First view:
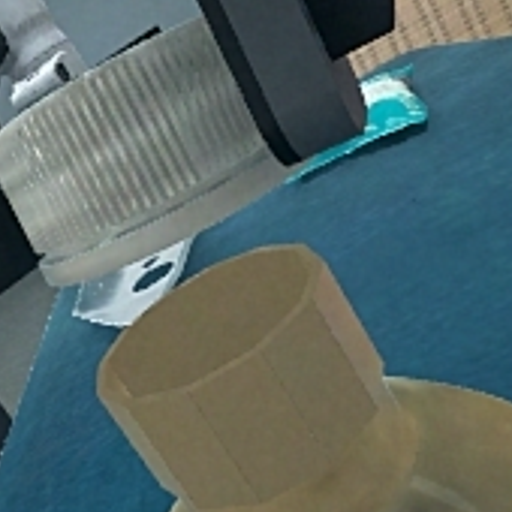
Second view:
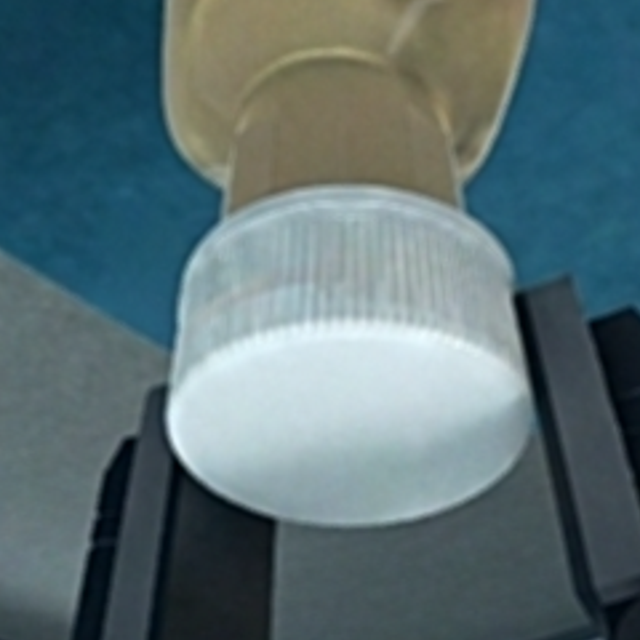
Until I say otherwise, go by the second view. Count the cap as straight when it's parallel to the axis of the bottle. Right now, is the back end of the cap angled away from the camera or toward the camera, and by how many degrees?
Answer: Toward the camera, 7 degrees

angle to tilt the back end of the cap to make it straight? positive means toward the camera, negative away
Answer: -7°

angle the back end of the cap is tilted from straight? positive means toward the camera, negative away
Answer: +7°

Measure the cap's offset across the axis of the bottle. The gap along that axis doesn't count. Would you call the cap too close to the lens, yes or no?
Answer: Yes

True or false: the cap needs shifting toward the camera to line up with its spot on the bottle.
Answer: False

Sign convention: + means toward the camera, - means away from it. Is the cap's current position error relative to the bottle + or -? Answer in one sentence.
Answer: The error is +.
